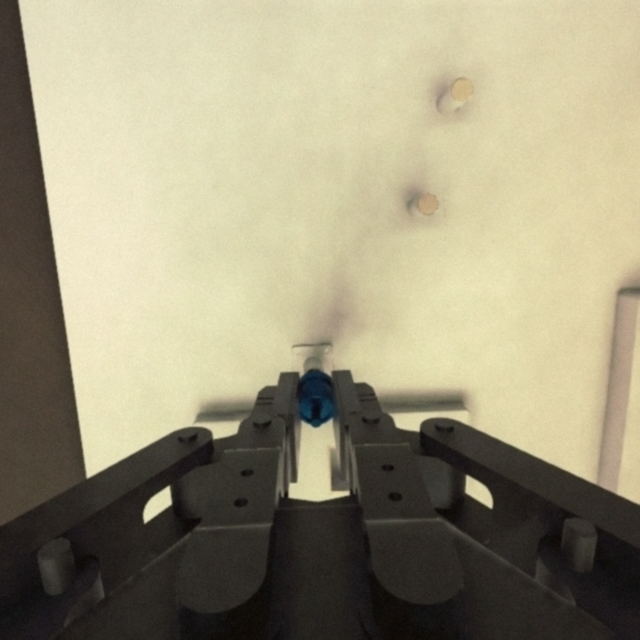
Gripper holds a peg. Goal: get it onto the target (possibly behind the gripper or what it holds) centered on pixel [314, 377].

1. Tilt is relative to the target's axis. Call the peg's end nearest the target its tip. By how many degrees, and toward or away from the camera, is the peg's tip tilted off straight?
16 degrees, toward the camera.
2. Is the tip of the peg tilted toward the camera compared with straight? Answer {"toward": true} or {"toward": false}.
{"toward": true}
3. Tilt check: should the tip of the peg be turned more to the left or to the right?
left
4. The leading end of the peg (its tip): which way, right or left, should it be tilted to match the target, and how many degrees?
Left, 3°
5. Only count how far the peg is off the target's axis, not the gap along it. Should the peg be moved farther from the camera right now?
No
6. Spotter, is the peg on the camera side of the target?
No
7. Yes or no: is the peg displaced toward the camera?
No
